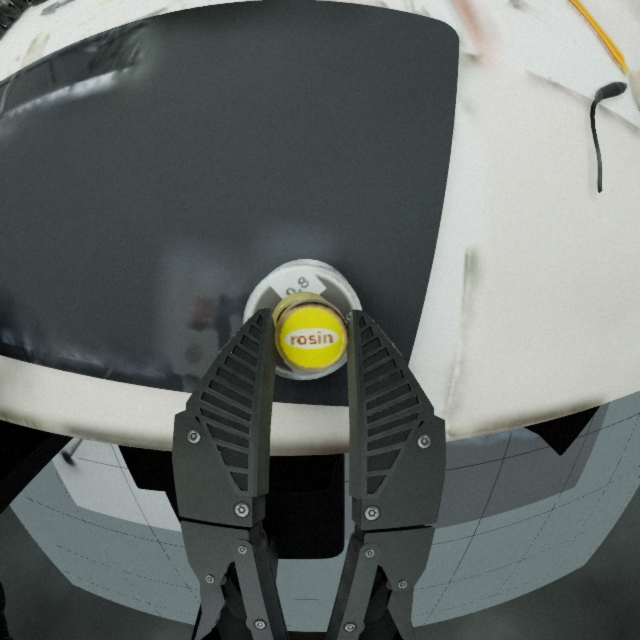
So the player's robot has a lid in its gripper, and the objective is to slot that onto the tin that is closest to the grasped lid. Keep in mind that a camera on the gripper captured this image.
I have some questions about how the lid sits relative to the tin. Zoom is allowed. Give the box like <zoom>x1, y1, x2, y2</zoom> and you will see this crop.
<zoom>250, 270, 390, 410</zoom>
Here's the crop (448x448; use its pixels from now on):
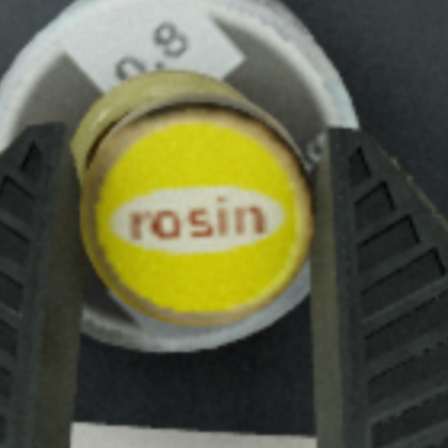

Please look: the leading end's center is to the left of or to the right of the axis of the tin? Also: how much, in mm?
4 mm right

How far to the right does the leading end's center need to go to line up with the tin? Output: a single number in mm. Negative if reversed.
-4

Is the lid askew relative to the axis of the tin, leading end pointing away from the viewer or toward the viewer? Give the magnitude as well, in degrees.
1° toward

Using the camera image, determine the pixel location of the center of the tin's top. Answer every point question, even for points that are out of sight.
(169, 190)

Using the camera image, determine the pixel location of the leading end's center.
(198, 202)

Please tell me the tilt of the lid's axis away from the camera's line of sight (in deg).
18

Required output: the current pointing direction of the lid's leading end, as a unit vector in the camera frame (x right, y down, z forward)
[0.00, -0.26, 0.96]

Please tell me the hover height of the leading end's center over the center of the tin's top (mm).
3

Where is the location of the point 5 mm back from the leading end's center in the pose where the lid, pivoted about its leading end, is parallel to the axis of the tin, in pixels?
(198, 213)
